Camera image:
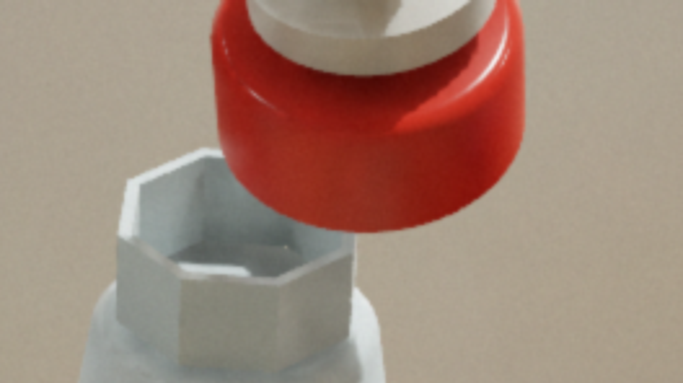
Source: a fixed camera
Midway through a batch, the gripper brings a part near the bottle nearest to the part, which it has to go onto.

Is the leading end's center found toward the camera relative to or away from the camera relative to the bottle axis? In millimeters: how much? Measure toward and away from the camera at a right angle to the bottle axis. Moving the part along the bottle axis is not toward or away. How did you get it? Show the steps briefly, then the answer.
Leading end at (371, 119), bottle at (239, 216)
Gap along the axis ≈ 15.6 mm
Pushed straight on, it lands at (364, 240)
Its miss has a component of 18.0 px toward the camera
Scale that way ≈ 5.14 px/mm
Offset = 18.0 / 5.14 = 3.5 mm
=> 3.5 mm toward
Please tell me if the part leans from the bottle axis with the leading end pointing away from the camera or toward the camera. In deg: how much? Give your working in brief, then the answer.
Leading end at (371, 119)
10 mm back along its center line: (367, 53)
If it were straight, that would be at (375, 39)
The difference has a component of 11.7 px toward the camera
At about 5.04 px/mm, that's 11.7 / 5.04 = 2.3 mm
Its tail end leans asin(2.3 / 10) = 13° that way, so its leading end points away from the camera
=> 13° away
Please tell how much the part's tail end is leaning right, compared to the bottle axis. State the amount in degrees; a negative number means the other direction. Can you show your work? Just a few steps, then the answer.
Leading end at (371, 119)
10 mm back along its center line: (367, 53)
If it were straight, that would be at (375, 39)
The difference has a component of 7.5 px left
At about 9.47 px/mm, that's 7.5 / 9.47 = 0.8 mm
Its tail end leans asin(0.8 / 10) = 5° that way, so its leading end points right
=> -5
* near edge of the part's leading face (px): (370, 232)
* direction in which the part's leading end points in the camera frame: [0.04, 0.64, 0.76]
